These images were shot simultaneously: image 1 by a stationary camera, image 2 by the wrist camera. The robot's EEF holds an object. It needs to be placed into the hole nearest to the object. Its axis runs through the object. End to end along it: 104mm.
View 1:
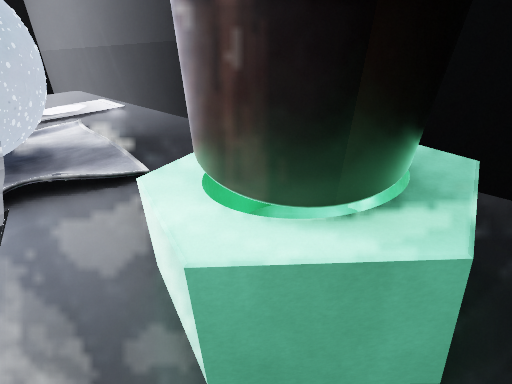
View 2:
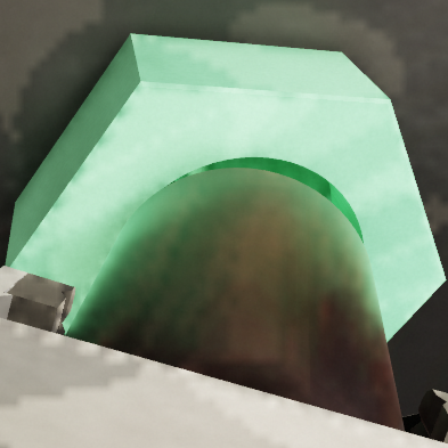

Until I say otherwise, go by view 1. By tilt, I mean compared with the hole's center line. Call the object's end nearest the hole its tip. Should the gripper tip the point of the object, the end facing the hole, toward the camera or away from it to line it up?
Toward the camera

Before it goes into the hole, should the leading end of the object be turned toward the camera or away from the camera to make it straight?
toward

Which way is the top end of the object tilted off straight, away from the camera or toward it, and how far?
Toward the camera, 15 degrees

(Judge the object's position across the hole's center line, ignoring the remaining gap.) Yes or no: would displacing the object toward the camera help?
No

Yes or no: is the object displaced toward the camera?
Yes

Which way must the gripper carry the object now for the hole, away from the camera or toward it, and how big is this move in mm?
Away from the camera, 5 mm.

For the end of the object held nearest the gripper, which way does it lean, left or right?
right
